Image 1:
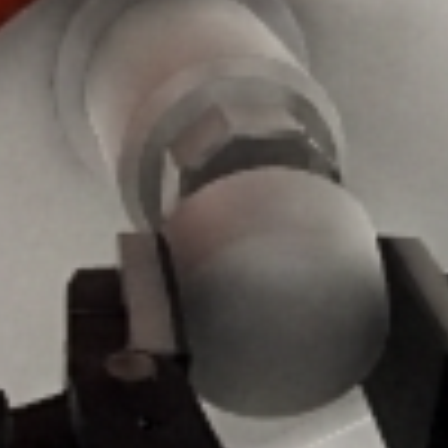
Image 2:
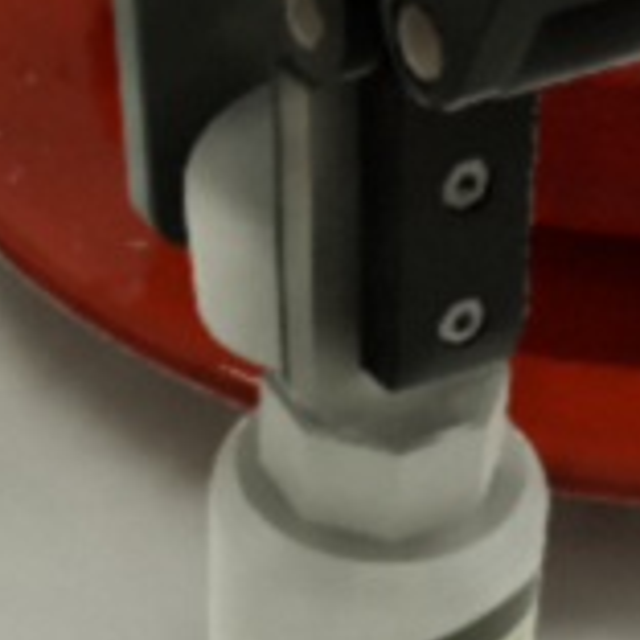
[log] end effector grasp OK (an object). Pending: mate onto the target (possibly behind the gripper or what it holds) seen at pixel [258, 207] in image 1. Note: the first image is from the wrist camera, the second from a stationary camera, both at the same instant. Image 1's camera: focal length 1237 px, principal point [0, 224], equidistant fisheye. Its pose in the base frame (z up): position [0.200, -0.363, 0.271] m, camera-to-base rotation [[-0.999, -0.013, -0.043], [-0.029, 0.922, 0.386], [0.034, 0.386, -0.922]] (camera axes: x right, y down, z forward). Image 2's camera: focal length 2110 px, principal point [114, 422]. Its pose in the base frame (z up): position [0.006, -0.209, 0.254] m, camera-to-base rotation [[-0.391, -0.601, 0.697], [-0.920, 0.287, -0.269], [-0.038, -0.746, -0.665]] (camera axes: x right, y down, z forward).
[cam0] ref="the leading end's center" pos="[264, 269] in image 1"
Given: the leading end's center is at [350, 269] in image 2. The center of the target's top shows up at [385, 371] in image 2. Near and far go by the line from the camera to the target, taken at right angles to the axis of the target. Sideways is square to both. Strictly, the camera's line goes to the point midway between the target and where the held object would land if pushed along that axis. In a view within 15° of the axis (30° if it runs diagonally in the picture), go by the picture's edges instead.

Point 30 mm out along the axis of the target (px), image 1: [312, 297]
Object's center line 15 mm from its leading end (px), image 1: [280, 335]
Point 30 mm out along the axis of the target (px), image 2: [400, 135]
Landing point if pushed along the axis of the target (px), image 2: [346, 370]
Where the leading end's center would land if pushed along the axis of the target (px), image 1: [243, 230]
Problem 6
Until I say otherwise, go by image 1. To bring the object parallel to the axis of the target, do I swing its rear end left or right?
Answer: Right
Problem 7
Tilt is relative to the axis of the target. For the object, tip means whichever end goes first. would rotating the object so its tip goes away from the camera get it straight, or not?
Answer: yes
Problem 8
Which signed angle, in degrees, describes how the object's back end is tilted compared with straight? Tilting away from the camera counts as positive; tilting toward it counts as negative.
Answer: +5.7°
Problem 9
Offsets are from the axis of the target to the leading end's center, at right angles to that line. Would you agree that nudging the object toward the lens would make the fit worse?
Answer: No
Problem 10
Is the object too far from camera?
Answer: Yes
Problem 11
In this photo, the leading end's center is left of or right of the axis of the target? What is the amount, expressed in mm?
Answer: Left, 3.6 mm
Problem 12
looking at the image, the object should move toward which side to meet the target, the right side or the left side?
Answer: the right side
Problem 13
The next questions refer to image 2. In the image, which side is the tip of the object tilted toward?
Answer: Right
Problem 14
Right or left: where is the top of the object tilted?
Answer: left
